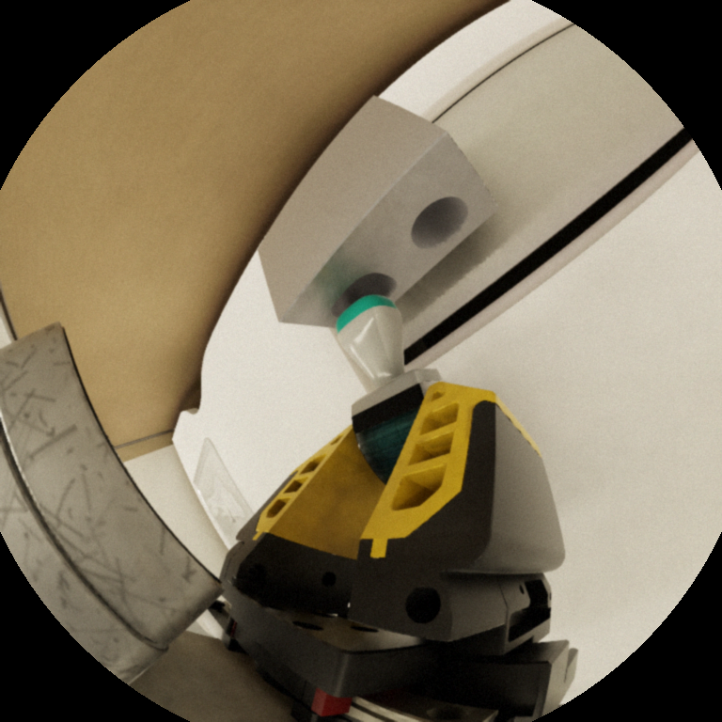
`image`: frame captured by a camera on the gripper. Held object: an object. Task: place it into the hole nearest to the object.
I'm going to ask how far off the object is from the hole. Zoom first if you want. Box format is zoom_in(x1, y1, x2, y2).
zoom_in(200, 240, 450, 490)
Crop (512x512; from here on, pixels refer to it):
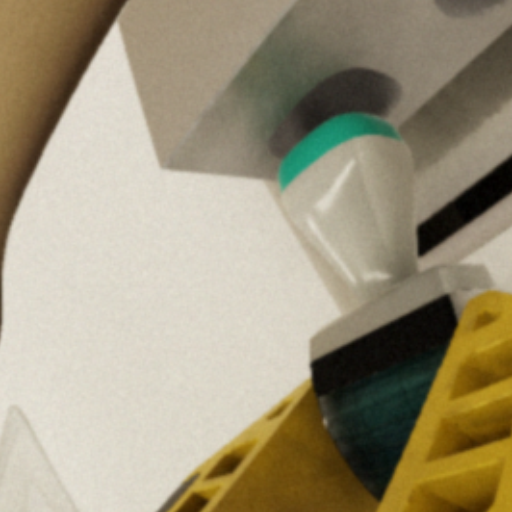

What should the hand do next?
Tilt the object's tail end 5 degrees right and 2 degrees to the near side, pivoting on its leading end. Move the object 3 mm right and 2 mm to the near side. Then push it straight in.

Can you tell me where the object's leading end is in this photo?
(331, 140)

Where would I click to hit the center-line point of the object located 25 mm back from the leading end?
(371, 241)

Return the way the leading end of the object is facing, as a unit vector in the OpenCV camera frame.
[-0.32, -0.89, 0.31]

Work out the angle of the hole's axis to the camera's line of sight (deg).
58 degrees

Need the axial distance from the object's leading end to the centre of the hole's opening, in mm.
3 mm

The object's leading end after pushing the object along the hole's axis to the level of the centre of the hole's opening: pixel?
(326, 131)
